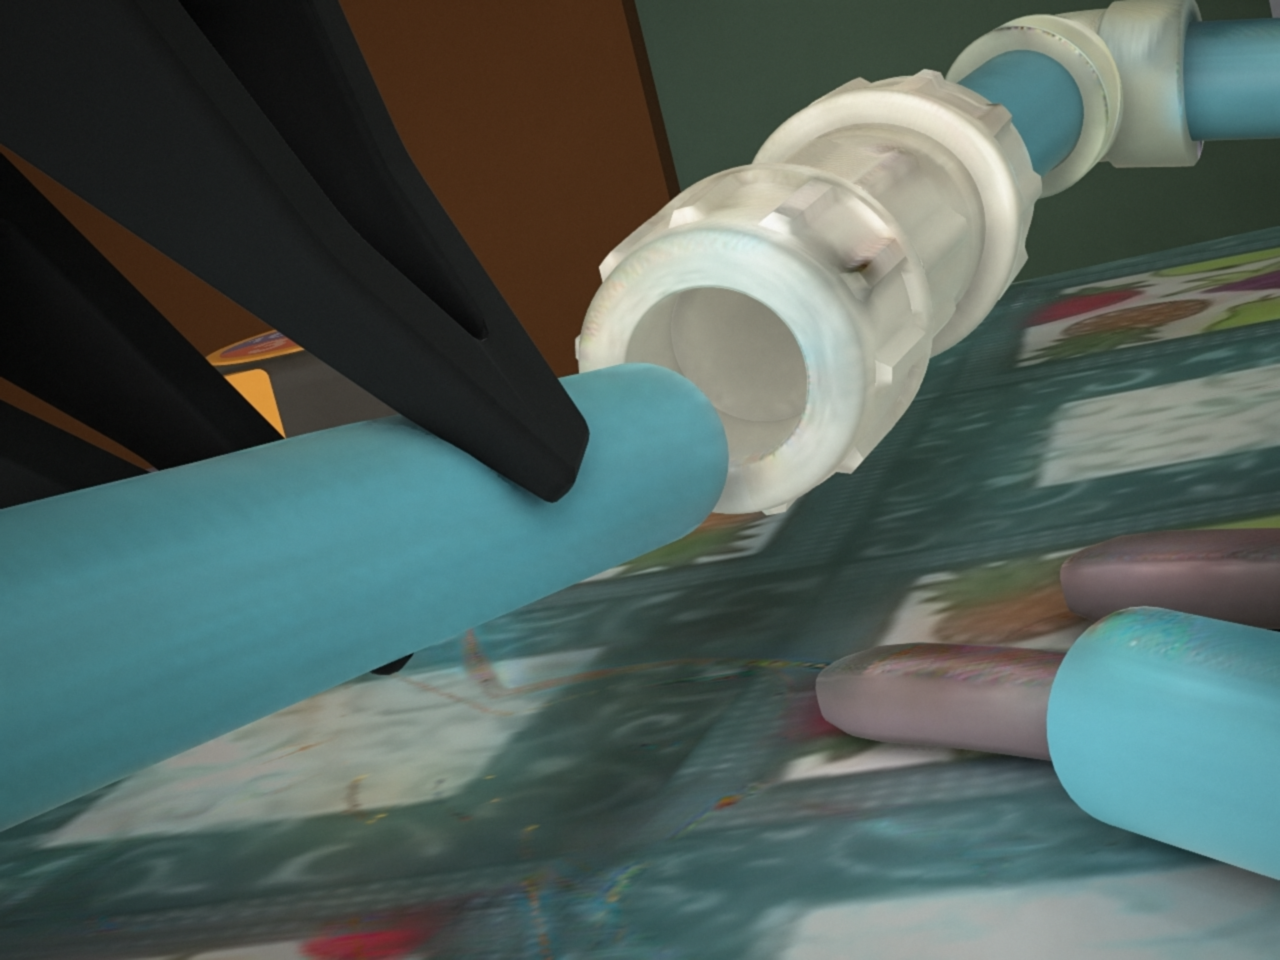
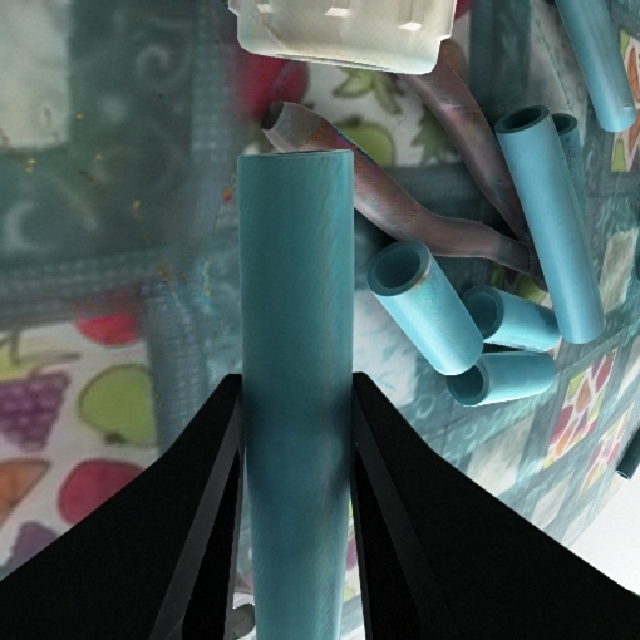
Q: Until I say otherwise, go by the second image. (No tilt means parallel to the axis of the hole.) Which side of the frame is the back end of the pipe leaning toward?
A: Right
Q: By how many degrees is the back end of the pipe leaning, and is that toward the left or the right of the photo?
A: 8°, toward the right.
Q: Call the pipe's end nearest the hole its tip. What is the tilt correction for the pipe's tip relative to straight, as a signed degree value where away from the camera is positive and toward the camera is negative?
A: -8°
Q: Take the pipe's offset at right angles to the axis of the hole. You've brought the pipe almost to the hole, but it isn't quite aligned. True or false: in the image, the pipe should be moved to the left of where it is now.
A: False
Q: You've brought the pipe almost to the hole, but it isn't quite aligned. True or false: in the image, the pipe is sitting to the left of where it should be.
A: True
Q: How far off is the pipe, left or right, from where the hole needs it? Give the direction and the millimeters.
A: 5.4 mm left
